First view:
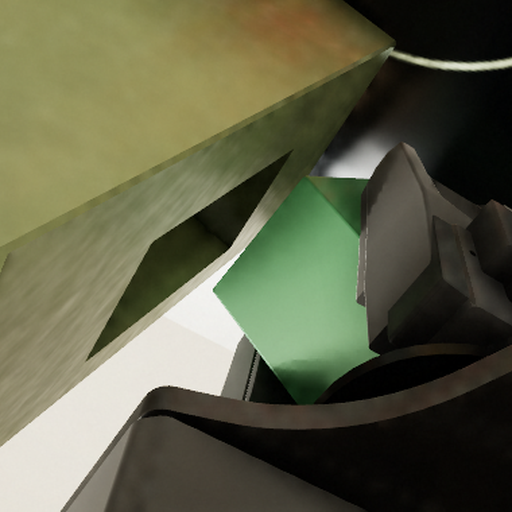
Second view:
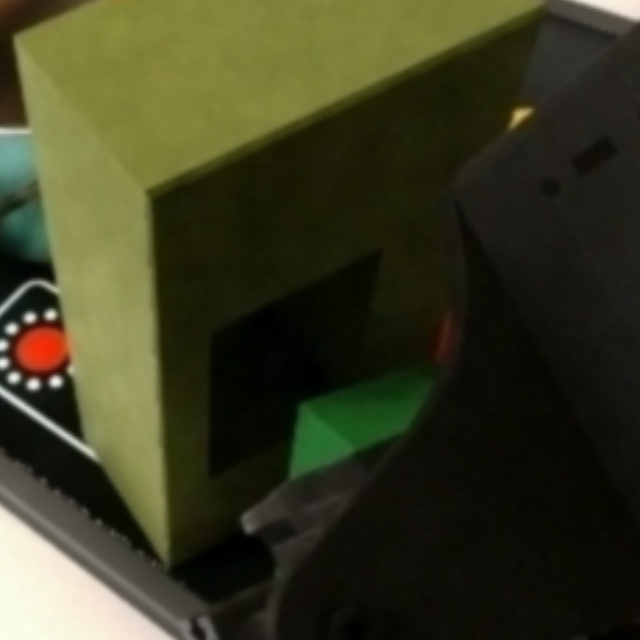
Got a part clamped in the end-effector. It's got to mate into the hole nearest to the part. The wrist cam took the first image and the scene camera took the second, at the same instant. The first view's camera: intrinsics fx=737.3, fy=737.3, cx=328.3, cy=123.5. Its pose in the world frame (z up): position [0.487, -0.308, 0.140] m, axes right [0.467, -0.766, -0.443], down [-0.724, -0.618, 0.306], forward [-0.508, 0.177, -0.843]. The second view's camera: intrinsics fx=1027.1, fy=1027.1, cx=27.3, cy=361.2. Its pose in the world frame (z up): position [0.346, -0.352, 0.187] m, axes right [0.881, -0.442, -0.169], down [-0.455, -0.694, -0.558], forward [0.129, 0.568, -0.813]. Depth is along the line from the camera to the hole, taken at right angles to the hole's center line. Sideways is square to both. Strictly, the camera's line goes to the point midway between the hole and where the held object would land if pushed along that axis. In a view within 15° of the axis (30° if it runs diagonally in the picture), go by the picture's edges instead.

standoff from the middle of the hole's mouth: 12 mm
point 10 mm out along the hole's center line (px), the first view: x=243, y=285
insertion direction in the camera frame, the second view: [-0.44, -0.69, 0.57]

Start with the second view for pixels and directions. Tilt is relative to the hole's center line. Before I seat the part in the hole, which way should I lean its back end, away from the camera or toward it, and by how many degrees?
Away from the camera, by 14 degrees.

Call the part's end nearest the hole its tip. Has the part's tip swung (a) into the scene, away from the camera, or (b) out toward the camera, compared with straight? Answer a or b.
a
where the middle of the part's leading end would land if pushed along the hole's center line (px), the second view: x=305, y=423

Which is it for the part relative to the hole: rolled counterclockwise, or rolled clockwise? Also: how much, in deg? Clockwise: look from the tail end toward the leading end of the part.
clockwise, 14°

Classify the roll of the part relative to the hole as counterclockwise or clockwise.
clockwise

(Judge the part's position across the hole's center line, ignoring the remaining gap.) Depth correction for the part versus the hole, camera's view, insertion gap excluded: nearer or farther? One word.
nearer
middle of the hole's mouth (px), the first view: x=198, y=246
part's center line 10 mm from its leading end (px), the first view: x=352, y=269
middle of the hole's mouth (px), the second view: x=288, y=374
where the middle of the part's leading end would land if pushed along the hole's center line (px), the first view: x=266, y=186
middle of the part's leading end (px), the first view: x=316, y=228
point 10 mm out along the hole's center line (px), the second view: x=328, y=422
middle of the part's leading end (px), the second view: x=350, y=478

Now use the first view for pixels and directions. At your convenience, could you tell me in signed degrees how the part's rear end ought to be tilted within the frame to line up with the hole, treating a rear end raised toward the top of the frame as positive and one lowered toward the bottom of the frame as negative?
+9°

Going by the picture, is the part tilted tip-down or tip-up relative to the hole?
tip-up
